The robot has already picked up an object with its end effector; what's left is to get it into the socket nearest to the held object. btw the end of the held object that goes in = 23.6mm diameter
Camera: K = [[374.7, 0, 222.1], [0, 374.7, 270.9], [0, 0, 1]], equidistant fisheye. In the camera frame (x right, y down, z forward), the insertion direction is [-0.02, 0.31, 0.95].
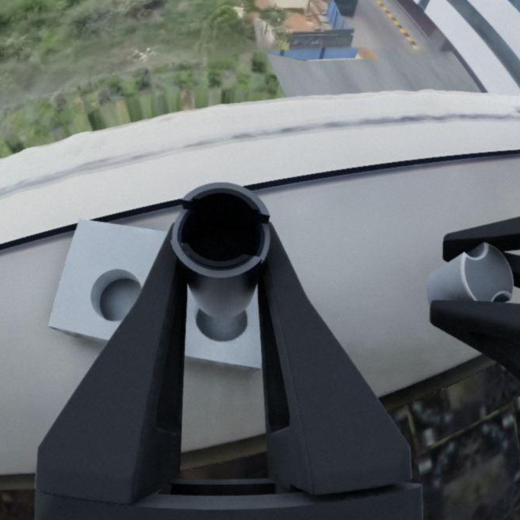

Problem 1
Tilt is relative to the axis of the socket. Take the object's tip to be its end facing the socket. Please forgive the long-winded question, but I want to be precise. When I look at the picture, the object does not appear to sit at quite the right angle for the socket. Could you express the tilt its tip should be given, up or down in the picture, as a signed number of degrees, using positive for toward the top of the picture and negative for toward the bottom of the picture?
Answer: -2°
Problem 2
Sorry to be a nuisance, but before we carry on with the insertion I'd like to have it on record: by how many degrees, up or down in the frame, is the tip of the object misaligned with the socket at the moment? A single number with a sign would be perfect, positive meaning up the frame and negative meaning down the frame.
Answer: +2°
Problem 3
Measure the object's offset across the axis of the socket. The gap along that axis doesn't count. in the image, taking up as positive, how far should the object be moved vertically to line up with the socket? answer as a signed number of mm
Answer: -5 mm
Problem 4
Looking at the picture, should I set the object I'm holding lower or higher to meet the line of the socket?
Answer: lower
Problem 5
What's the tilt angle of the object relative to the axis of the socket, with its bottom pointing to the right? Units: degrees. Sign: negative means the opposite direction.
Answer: +1
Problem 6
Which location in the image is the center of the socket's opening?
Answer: (222, 313)
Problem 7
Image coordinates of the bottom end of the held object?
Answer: (222, 288)
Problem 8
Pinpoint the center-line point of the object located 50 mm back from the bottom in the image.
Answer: (221, 243)
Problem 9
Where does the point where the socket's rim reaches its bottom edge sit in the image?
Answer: (222, 341)
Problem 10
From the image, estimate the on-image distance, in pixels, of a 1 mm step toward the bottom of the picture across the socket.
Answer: 2.2
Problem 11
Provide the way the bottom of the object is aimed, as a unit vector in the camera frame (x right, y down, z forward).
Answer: [0.01, 0.27, 0.96]
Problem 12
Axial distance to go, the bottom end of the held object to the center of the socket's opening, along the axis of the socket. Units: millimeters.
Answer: Can't tell exactly from nearly end-on: about 9 to 27 mm. A side view would settle it.
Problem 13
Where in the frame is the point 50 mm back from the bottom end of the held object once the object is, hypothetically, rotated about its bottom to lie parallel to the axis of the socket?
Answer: (226, 236)
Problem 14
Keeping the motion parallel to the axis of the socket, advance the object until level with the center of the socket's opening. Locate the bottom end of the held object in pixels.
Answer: (222, 302)
